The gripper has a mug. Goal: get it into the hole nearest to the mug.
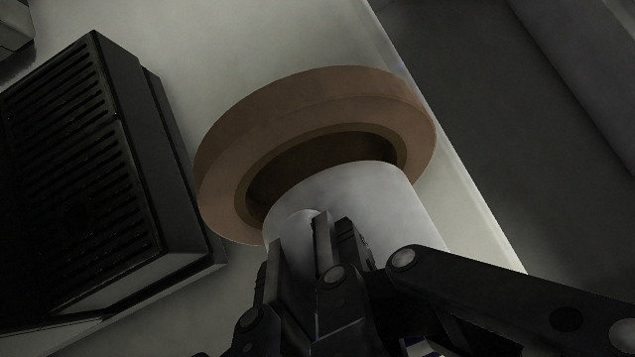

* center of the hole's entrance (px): (323, 185)
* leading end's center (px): (333, 205)
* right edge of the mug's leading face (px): (399, 176)
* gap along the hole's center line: 8.7 mm
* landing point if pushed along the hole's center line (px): (328, 191)
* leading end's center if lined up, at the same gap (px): (328, 199)

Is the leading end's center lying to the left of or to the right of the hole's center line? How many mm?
right, 1.1 mm

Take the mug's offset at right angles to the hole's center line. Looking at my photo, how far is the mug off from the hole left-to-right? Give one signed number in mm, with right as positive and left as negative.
+1.1 mm

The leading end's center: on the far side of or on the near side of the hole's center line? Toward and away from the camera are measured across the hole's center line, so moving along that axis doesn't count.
far side

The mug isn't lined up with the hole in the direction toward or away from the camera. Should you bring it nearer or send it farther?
Nearer

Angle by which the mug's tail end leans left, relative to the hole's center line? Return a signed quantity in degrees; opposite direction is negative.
-2

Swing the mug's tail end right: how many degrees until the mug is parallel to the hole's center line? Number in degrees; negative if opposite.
-2
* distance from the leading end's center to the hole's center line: 8.0 mm
